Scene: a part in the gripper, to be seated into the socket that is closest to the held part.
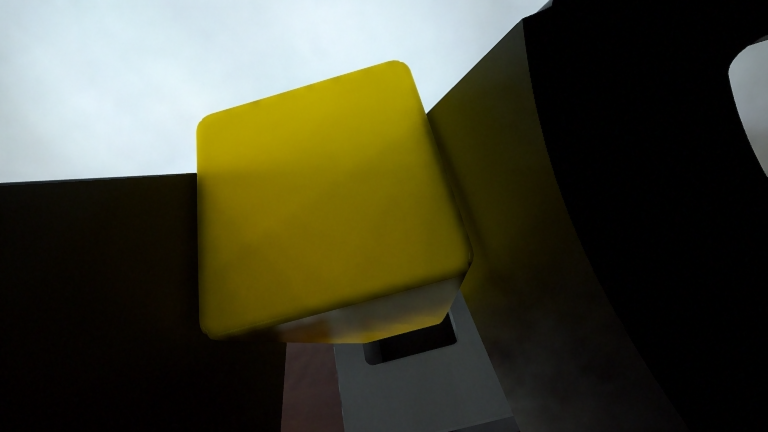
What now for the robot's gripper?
Swing the part's back end 4.4 degrees left and 7.5 degrees up in the image, pivoting on its leading end. Move the part 1.9 mm down in the image. Then guide it straight in.

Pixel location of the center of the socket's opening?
[401, 306]

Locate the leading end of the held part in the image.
[391, 290]

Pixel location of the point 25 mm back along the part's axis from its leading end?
[381, 274]

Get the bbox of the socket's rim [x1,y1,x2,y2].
[350, 252, 460, 367]

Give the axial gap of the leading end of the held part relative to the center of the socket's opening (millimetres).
14.4

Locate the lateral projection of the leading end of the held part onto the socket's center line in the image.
[394, 295]

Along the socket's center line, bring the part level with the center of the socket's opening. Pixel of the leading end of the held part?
[398, 301]

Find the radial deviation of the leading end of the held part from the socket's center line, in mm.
2.2
